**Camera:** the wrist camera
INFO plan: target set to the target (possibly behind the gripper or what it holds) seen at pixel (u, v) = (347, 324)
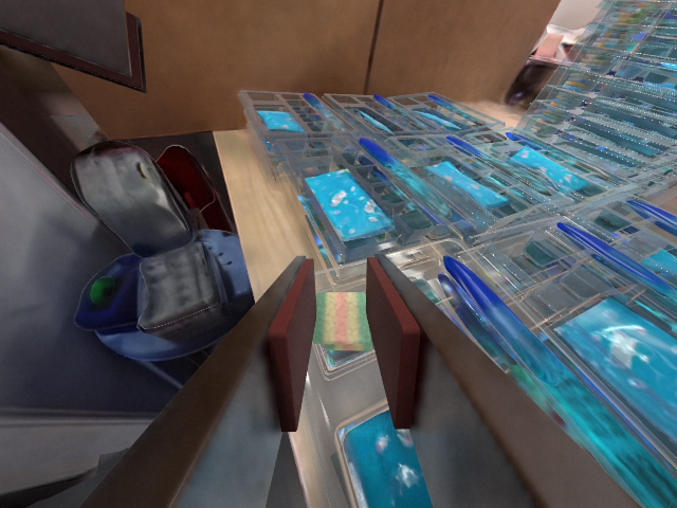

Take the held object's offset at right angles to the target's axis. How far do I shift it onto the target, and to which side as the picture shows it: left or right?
3 mm to the right
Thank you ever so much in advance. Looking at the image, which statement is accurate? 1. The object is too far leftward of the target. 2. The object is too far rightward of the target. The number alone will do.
1
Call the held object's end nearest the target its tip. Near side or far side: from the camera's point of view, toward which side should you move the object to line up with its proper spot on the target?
Far side
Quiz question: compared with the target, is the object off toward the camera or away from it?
Toward it
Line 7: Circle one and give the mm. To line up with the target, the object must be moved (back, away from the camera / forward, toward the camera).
Back, away from the camera, 4 mm
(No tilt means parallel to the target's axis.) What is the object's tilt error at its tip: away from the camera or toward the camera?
The tip is off by 7° toward the camera.
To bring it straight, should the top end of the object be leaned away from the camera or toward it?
Lean it 7 degrees toward the camera.
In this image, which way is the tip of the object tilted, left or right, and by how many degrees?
Right, 9 degrees
